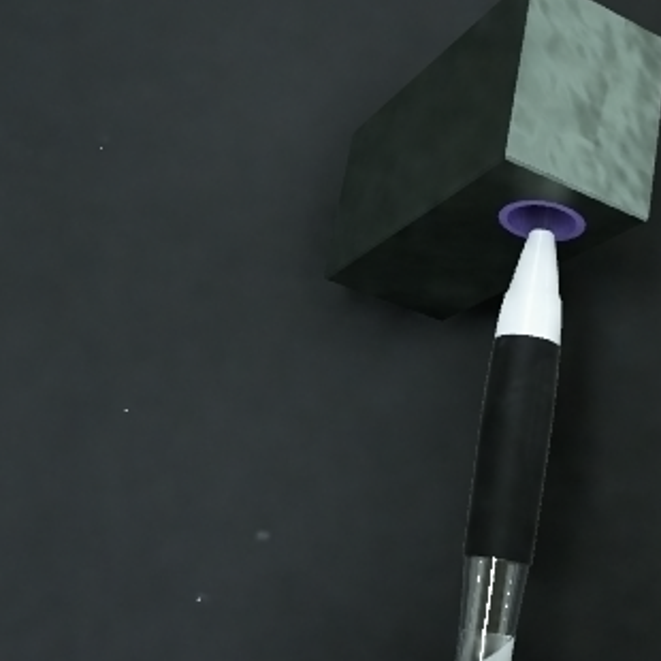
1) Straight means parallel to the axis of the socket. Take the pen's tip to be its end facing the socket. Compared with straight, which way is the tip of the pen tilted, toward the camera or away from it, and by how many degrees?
Toward the camera, 5.3°
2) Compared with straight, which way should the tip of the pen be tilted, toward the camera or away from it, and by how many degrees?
Away from the camera, 5.3°
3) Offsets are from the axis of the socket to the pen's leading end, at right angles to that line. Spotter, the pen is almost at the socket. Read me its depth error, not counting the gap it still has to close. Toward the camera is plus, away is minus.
+2.2 mm
